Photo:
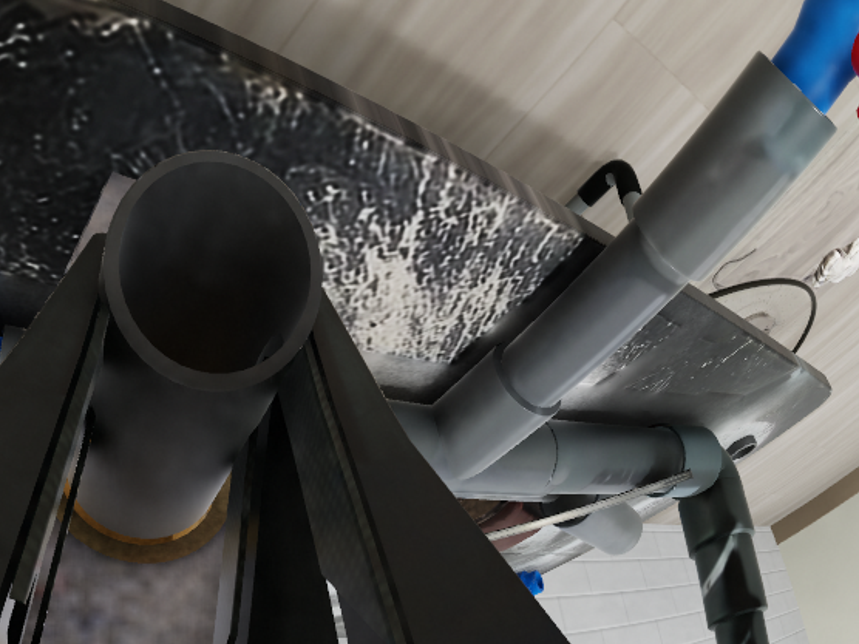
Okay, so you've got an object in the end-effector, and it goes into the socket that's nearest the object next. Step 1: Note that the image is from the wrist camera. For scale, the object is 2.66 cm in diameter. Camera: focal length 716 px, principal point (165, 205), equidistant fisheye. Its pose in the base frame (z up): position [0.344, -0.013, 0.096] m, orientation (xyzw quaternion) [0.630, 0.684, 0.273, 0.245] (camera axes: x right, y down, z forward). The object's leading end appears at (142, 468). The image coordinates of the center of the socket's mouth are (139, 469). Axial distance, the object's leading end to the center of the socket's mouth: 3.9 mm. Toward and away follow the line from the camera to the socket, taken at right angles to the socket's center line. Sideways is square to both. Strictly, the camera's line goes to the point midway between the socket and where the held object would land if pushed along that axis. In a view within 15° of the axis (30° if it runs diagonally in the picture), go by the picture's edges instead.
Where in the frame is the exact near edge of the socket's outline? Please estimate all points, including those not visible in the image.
(103, 534)

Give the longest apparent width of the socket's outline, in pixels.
162

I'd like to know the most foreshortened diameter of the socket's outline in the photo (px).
140

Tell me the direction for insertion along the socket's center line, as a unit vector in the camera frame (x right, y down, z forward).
[-0.25, 0.71, 0.66]

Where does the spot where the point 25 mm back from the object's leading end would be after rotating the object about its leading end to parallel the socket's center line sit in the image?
(181, 397)

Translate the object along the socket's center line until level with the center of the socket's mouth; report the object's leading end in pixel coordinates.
(137, 477)

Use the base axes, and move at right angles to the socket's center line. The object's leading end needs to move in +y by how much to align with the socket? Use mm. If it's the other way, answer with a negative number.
0

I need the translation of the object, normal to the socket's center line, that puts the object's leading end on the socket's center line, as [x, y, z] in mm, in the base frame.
[0.0, 0.3, -1.8]

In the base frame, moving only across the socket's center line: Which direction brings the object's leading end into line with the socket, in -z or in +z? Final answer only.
-z

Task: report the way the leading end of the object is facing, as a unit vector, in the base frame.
[0.99, -0.10, 0.02]

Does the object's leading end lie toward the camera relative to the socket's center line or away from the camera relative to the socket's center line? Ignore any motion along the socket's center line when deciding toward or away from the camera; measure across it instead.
Toward

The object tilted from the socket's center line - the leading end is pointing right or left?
Right

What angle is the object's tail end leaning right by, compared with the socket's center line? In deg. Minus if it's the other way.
-3.8

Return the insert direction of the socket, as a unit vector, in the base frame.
[0.99, -0.17, 0.00]

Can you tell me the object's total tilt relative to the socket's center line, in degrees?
3.8
